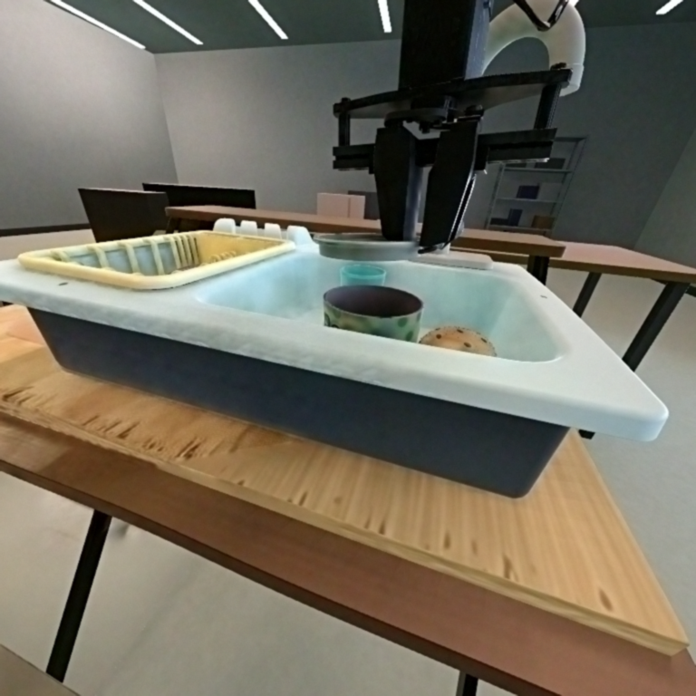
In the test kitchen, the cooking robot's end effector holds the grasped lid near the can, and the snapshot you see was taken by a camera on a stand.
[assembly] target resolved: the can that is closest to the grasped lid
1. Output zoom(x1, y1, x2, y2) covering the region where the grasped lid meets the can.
zoom(260, 170, 480, 390)
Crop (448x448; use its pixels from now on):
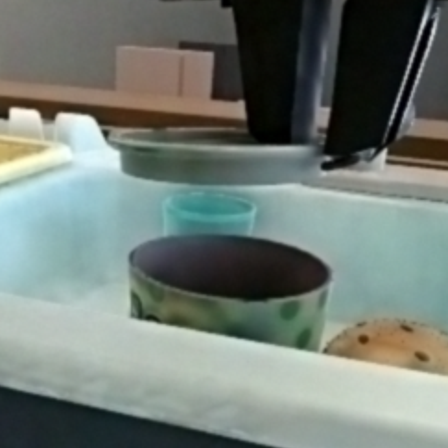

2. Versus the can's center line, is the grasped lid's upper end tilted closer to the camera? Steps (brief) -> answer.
If it were straight, the grasped lid would be seen about 80° from end-on
It's seen about 83° from end-on
Its upper end leans 83 - 80 = 3° farther from the camera, so its bottom points closer to the camera
=> no

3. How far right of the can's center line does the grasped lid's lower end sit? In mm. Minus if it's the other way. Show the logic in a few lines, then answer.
Bottom at (222, 170), can at (230, 262)
Gap along the axis ≈ 26.9 mm
Pushed straight in, it lands at (214, 260)
Its miss has a component of 16.2 px left
Scale that way ≈ 3.23 px/mm
Offset = 16.2 / 3.23 = 5.0 mm
=> -5.0

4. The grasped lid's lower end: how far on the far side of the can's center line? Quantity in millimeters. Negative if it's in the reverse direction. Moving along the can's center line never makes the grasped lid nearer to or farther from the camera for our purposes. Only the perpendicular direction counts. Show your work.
Bottom at (222, 170), can at (230, 262)
Gap along the axis ≈ 26.9 mm
Pushed straight in, it lands at (214, 260)
Its miss has a component of 0.4 px farther from the camera
Scale that way ≈ 1.05 px/mm
Offset = 0.4 / 1.05 = 0.4 mm
=> 0.4

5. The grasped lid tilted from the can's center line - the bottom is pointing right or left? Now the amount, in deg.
3° right
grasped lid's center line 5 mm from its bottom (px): (223, 152)
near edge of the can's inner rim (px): (228, 298)
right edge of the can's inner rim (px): (327, 270)
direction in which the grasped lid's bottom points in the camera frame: [-0.01, 0.90, 0.43]
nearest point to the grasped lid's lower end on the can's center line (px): (239, 172)
